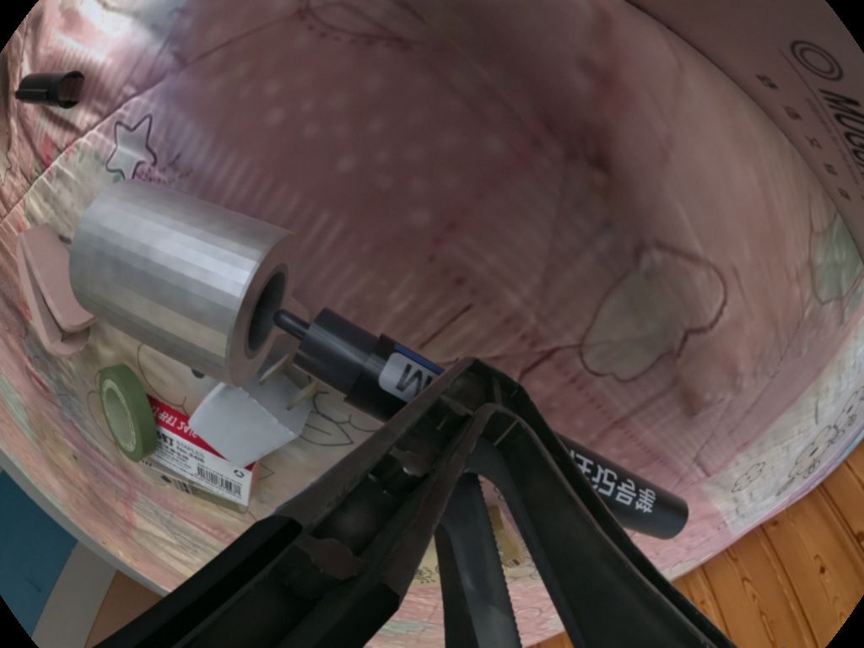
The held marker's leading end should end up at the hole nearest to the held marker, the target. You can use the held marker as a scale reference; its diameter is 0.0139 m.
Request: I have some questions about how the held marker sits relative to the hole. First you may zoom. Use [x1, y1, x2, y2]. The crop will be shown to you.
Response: [180, 150, 480, 450]
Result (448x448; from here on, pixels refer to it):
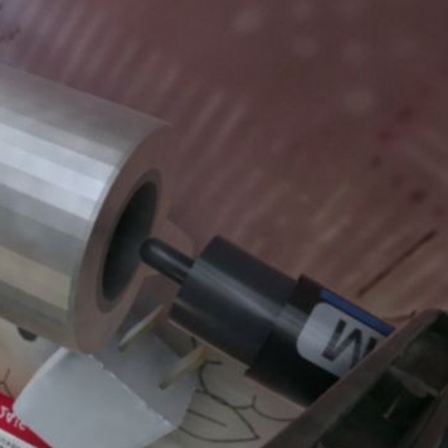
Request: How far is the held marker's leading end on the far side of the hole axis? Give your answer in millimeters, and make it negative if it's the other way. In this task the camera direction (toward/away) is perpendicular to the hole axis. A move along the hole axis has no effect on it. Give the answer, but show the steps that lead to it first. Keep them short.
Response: Leading end at (141, 244), hole at (130, 241)
Gap along the axis ≈ 2.6 mm
Pushed straight in, it lands at (121, 236)
Its miss has a component of 9.9 px toward the camera
Scale that way ≈ 2.24 px/mm
Offset = 9.9 / 2.24 = 4.4 mm
Answer: -4.4
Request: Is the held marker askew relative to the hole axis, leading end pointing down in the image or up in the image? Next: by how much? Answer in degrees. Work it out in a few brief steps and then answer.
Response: Leading end at (141, 244)
20 mm back along its center line: (286, 332)
If it were straight, that would be at (299, 304)
The difference has a component of 30.1 px down in the image
At about 8.61 px/mm, that's 30.1 / 8.61 = 3.5 mm
Its rear end leans asin(3.5 / 20) = 10° that way, so its leading end points up in the image
Answer: 10° up
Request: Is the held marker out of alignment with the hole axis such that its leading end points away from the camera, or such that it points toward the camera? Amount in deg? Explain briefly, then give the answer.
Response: If it were straight, the held marker would be seen about 75° from end-on
It's seen about 75° from end-on
Its rear end leans 75 - 75 = 0°
Answer: 0°
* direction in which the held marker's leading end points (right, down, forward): [-0.85, -0.51, -0.13]
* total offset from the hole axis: 4.4 mm
